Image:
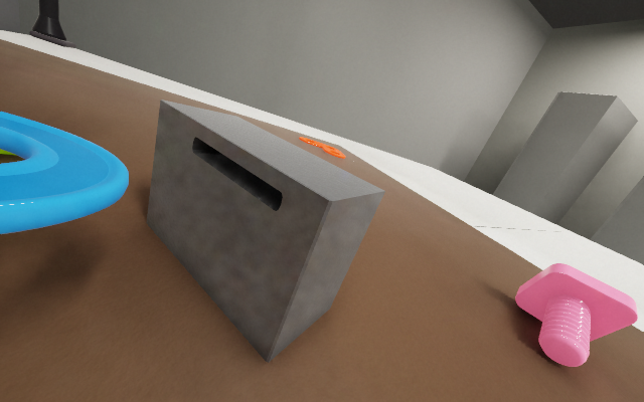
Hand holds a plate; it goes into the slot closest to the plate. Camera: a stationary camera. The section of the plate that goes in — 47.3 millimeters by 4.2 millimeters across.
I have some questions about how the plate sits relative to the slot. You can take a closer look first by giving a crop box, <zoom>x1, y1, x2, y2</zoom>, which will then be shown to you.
<zoom>0, 0, 400, 400</zoom>
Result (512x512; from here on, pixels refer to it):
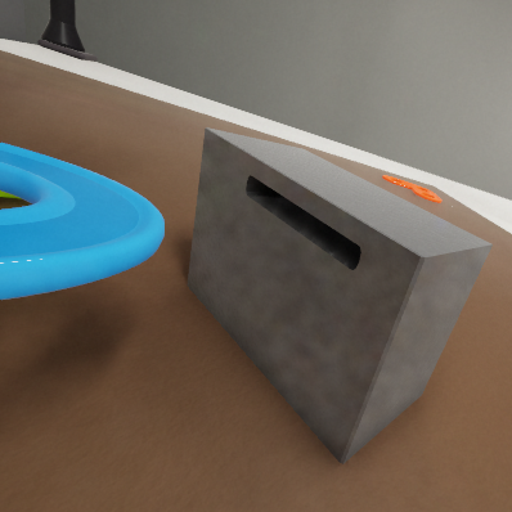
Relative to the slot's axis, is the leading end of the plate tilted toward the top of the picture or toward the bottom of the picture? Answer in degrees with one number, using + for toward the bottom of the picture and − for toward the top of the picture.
7
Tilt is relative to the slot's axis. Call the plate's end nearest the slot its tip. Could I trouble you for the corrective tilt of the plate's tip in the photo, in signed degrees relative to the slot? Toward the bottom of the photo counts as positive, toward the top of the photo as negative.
-7°
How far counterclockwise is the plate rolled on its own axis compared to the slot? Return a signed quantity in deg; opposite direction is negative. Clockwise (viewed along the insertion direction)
1
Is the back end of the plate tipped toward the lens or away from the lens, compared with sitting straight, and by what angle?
Toward the lens, 3°
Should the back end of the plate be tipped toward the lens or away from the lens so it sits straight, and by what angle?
Away from the lens, 3°
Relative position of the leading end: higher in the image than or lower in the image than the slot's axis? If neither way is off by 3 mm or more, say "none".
none
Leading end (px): (154, 214)
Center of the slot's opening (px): (295, 217)
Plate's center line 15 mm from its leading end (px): (28, 199)
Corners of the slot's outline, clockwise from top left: (248, 173), (363, 248), (355, 272), (244, 193)
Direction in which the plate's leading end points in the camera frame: [0.50, 0.02, 0.87]
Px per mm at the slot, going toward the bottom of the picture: 3.8
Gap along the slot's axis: 30.0 mm
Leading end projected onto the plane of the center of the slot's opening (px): (294, 215)
